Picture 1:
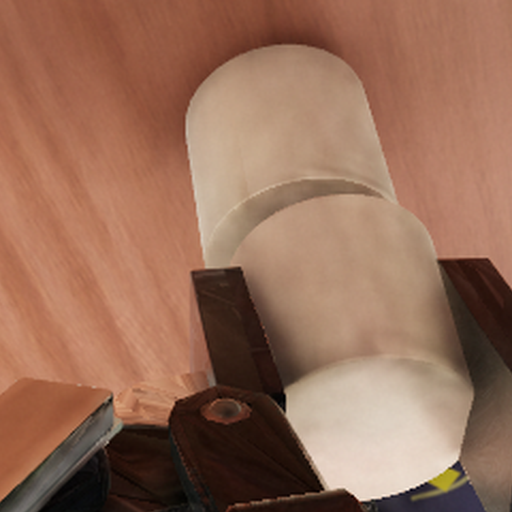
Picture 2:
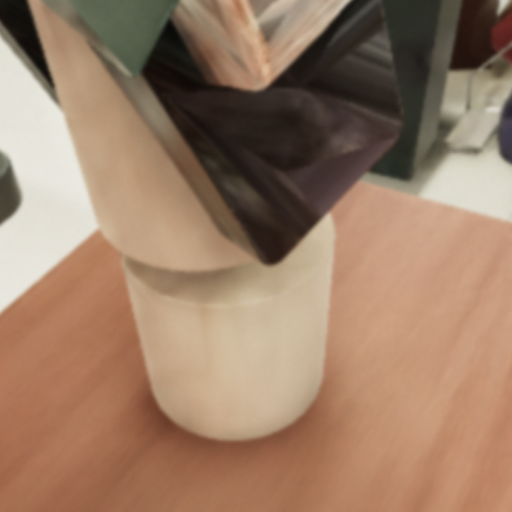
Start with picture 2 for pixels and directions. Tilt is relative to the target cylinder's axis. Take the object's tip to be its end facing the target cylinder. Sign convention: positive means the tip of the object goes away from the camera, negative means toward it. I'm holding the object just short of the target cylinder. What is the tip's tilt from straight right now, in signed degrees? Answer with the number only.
3

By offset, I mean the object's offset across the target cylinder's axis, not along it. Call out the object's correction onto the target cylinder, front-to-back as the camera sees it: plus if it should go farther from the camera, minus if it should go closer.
-1.9 mm

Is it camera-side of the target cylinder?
No.

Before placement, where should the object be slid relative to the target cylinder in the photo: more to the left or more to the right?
It should be slid more to the right.

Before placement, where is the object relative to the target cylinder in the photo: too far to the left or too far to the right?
It's too far to the left.
